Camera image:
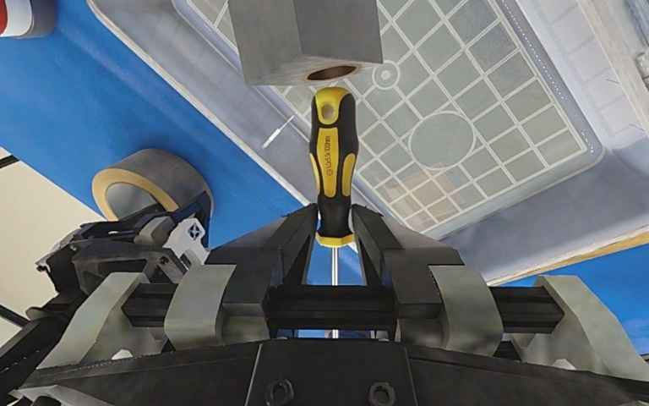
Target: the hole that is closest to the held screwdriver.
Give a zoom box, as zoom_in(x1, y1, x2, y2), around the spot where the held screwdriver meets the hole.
zoom_in(190, 0, 450, 260)
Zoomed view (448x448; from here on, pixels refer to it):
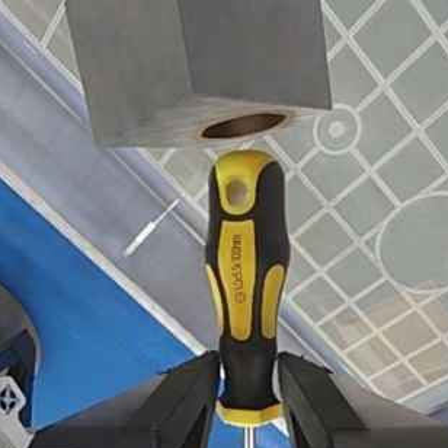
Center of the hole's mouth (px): (243, 126)
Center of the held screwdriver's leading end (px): (246, 150)
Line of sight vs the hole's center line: 78°
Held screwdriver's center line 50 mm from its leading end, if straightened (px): (271, 309)
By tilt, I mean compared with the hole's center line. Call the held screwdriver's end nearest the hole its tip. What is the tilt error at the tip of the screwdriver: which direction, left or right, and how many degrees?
Right, 9°
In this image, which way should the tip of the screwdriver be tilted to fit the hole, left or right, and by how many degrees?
Left, 9 degrees
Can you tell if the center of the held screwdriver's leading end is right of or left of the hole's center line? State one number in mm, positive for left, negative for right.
0
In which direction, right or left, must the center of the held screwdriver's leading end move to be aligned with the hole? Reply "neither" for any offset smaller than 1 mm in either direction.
neither
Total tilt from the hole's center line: 9°
